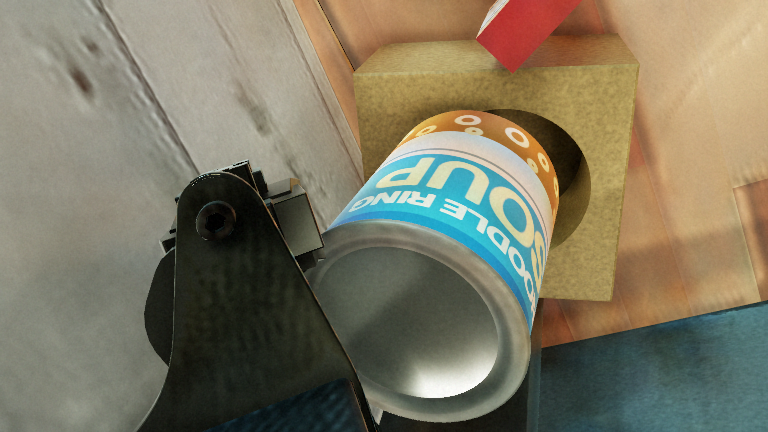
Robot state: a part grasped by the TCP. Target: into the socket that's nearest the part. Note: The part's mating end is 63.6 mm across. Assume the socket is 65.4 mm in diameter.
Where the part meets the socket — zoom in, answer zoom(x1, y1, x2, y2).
zoom(300, 0, 650, 350)
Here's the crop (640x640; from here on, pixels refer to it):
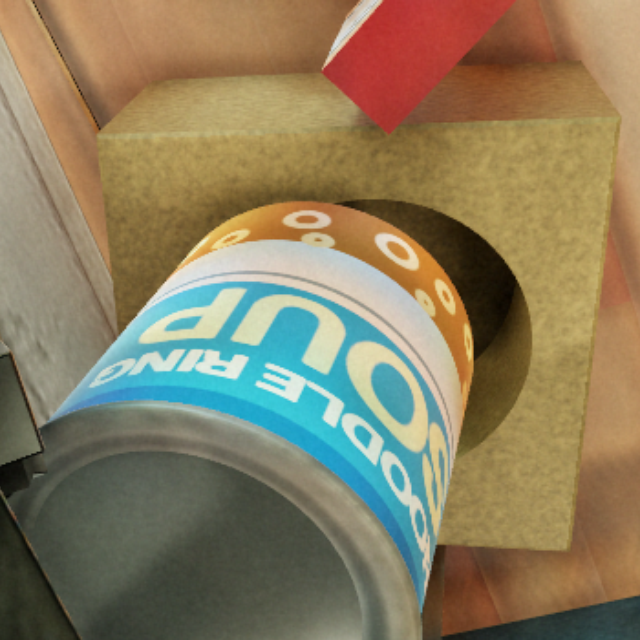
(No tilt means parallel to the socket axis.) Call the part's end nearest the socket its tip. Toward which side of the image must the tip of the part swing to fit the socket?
Left
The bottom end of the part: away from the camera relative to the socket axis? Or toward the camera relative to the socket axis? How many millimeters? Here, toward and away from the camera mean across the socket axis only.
2.8 mm toward
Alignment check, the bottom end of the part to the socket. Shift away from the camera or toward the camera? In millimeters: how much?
2.8 mm away
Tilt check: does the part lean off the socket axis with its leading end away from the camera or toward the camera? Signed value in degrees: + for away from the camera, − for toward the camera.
-3
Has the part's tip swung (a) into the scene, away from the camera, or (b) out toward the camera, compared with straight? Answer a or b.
b
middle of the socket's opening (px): (369, 348)
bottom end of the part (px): (311, 350)
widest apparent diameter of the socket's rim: 315 px
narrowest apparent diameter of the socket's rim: 279 px
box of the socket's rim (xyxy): [217, 199, 532, 479]
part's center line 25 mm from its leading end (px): (281, 411)
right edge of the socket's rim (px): (528, 369)
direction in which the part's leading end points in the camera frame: [0.35, -0.49, 0.80]
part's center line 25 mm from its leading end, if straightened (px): (300, 408)
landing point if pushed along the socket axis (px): (315, 329)
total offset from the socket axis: 11.9 mm
